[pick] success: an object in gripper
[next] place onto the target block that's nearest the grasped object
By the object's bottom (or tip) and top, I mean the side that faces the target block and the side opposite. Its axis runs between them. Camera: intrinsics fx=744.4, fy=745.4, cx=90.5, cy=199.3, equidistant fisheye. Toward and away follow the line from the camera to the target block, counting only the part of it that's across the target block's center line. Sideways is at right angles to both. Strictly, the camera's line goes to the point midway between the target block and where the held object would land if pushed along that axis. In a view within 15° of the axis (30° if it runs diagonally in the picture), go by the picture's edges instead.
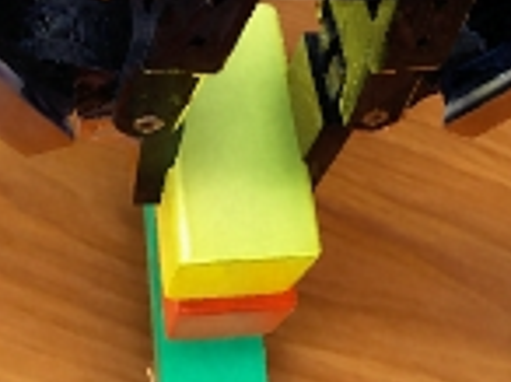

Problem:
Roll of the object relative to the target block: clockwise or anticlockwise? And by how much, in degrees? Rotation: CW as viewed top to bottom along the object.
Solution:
0.4° anticlockwise
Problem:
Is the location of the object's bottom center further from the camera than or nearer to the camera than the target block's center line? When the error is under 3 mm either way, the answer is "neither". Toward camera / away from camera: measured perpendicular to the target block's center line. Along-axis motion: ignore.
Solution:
neither
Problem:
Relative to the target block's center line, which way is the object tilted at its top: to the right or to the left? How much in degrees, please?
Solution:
0.5° right
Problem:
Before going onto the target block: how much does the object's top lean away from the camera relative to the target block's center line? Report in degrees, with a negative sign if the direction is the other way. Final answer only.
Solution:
-0.6
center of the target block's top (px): x=226, y=190
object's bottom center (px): x=212, y=176
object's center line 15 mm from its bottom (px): x=222, y=149
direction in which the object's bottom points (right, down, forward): [0.00, 0.38, 0.93]
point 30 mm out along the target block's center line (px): x=249, y=132
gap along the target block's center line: 0.0016 m
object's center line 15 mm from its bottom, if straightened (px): x=222, y=148
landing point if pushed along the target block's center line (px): x=211, y=179
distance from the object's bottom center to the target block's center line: 0.0045 m
